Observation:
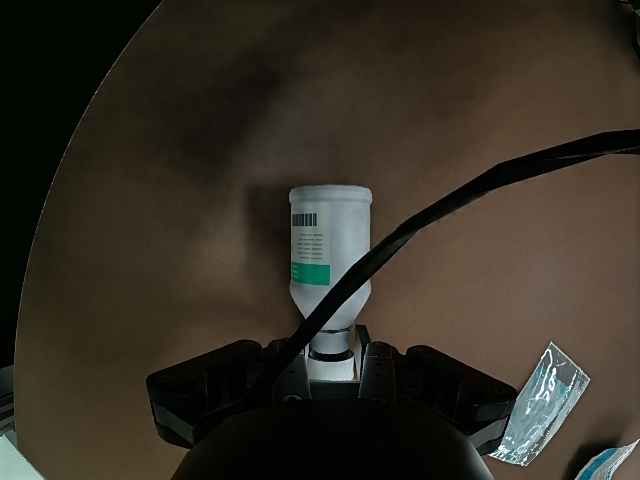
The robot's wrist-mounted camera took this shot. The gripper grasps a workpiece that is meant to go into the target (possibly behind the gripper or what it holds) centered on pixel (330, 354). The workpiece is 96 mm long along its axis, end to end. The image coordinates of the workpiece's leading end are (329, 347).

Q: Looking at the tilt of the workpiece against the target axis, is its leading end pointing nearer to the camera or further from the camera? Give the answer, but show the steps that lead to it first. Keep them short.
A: If it were straight, the workpiece would be seen about 72° from end-on
It's seen about 68° from end-on
Its back end leans 72 - 68 = 4° nearer to the camera, so its leading end points further from the camera
So: Further
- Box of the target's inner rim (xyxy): [310, 347, 350, 360]
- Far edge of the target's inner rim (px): (330, 347)
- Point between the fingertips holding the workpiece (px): (329, 337)
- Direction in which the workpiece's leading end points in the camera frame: [0.00, 1.00, 0.04]
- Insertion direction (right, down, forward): [0.00, 1.00, -0.04]
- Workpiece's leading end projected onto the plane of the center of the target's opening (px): (329, 355)
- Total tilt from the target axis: 5°
